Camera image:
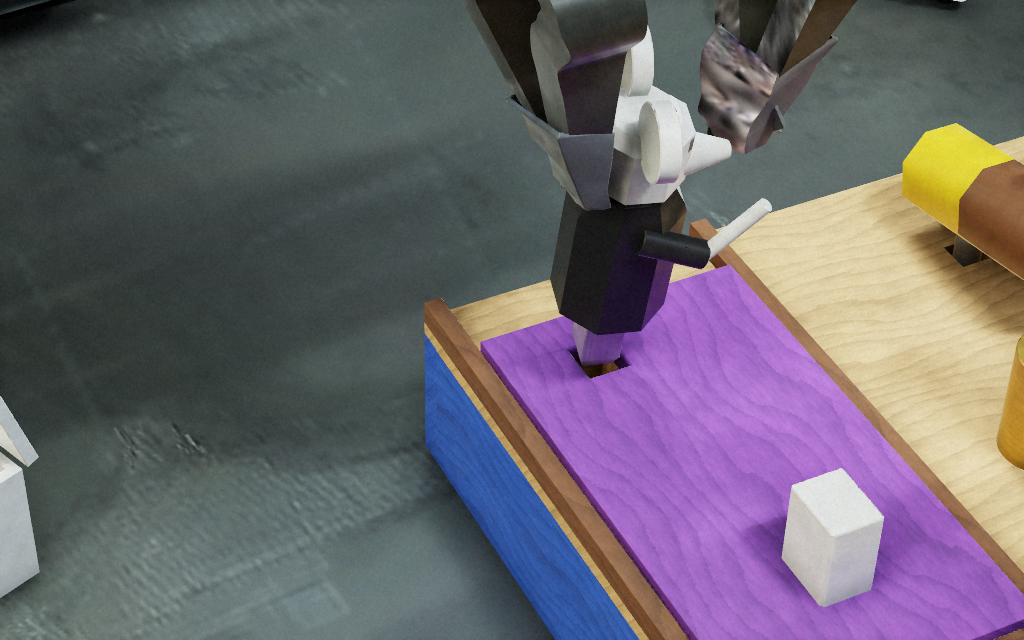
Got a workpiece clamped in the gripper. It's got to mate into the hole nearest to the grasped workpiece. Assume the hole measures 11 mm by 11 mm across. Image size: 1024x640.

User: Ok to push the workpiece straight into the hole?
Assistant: Not yet. Swing the workpiece's back end 6° left and 10° to the far side, pivoting on its bottom. Twist it 14° counterclockwise, as seen from its back end. Move the workpiece 1 mm right and 1 mm to the far side. Then slide it straight in.

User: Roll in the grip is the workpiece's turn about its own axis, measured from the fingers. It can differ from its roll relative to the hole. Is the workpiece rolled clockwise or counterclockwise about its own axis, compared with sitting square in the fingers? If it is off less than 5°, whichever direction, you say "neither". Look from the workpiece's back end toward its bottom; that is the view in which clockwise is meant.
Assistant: Clockwise

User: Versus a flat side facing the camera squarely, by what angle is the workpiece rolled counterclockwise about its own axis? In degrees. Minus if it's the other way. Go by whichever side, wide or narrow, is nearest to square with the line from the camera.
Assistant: 22
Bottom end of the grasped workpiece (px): (593, 354)
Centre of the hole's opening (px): (598, 356)
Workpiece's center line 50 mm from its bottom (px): (622, 220)
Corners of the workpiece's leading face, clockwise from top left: (574, 343), (605, 340), (612, 365), (581, 368)
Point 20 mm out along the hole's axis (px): (602, 295)
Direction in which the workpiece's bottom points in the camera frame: [-0.11, 0.63, 0.77]
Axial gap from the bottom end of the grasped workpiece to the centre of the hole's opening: 2 mm
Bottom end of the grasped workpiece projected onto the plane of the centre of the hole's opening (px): (593, 358)
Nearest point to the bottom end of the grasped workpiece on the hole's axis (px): (599, 351)
